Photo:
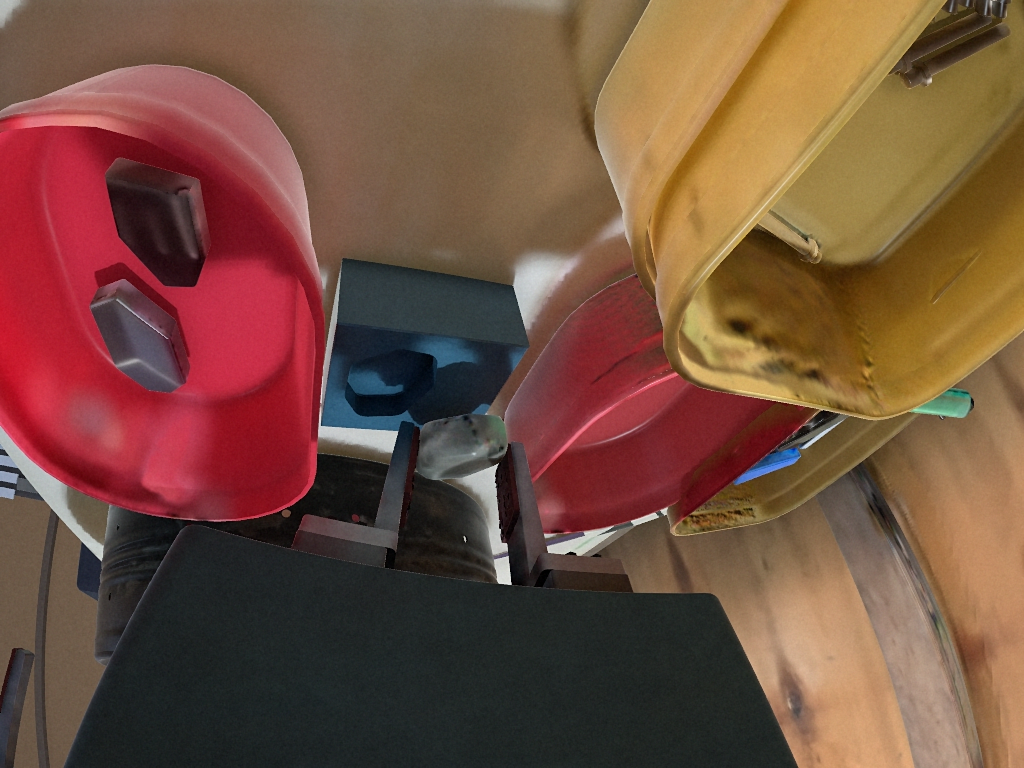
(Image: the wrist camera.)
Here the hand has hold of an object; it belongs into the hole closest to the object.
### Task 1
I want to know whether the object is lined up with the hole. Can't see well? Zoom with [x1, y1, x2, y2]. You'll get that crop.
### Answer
[260, 180, 640, 560]
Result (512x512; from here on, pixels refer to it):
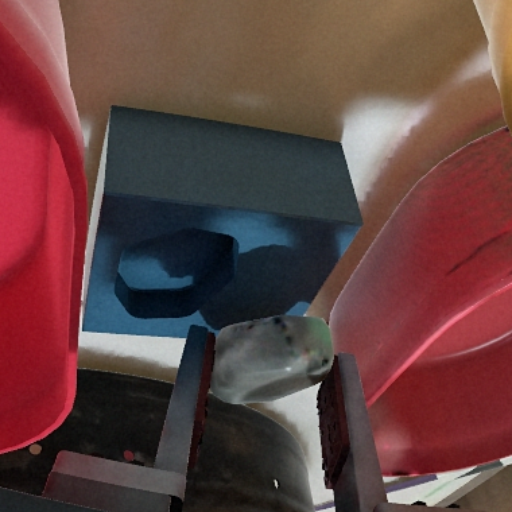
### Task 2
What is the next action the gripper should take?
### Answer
Tilt the object's back end 11.9 degrees towards the camera, pivoting on its leading end. Move the object 24.8 mm left and 14.5 mm towards the camera. Then guide it straight in.
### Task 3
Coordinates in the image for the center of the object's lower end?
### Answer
(264, 335)
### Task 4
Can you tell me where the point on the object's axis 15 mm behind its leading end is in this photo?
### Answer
(269, 383)
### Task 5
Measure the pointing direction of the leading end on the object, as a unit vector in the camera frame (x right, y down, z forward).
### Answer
[-0.13, -0.91, 0.39]
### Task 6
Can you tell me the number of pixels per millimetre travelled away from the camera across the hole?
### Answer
2.0
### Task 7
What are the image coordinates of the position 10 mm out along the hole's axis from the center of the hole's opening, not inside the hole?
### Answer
(176, 307)
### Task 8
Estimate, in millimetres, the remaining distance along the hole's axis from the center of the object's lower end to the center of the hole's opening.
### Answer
13.8 mm
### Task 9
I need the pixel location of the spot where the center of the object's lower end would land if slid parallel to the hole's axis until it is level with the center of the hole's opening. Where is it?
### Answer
(259, 297)
